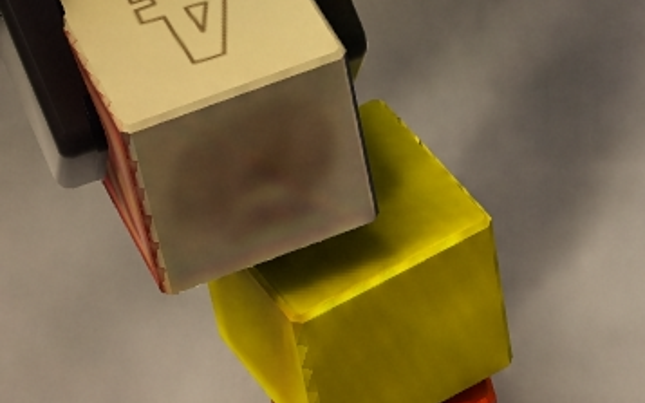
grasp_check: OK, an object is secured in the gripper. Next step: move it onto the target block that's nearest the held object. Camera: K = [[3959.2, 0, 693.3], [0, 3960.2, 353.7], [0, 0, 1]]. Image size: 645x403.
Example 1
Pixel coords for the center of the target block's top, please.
(337, 204)
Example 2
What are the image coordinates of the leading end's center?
(235, 193)
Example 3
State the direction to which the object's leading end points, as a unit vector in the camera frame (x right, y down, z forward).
[0.09, 0.71, 0.70]
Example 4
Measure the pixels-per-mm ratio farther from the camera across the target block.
5.3
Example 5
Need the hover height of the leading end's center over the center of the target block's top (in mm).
5.6
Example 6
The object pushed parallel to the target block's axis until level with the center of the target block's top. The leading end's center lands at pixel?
(242, 224)
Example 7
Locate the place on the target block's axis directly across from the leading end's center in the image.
(331, 173)
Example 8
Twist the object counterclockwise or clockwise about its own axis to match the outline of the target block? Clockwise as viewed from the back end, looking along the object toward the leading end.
Counterclockwise
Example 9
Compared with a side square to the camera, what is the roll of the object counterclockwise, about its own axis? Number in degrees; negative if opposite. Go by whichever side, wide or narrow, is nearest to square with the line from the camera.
11
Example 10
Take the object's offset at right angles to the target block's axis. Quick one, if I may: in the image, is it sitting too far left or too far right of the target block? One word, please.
left
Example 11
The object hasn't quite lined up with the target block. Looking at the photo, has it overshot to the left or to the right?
It has overshot to the left.
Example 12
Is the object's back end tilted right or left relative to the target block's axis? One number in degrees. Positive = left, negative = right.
0
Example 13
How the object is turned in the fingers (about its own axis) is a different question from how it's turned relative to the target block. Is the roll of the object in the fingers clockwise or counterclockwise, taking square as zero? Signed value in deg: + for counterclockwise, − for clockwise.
0
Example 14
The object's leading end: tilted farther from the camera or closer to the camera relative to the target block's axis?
Closer
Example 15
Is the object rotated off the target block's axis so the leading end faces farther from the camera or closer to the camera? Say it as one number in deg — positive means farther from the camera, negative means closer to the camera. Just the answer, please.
-2
